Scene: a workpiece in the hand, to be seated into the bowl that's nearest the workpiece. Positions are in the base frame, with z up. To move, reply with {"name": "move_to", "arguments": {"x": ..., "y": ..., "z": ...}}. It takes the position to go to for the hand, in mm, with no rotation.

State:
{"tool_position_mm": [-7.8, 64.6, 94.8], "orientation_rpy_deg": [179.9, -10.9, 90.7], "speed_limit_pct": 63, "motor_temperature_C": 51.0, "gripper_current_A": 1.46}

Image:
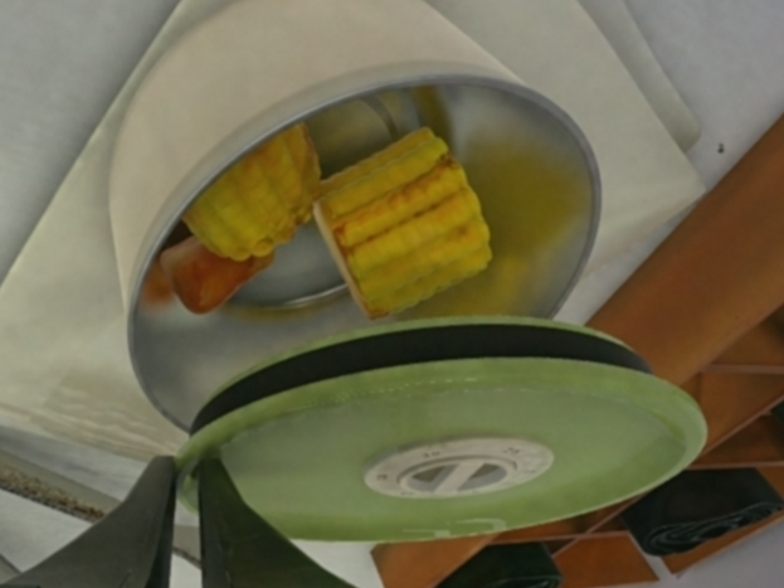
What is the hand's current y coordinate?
64.6

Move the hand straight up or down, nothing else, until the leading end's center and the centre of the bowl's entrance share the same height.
{"name": "move_to", "arguments": {"x": -7.8, "y": 64.6, "z": 74.6}}
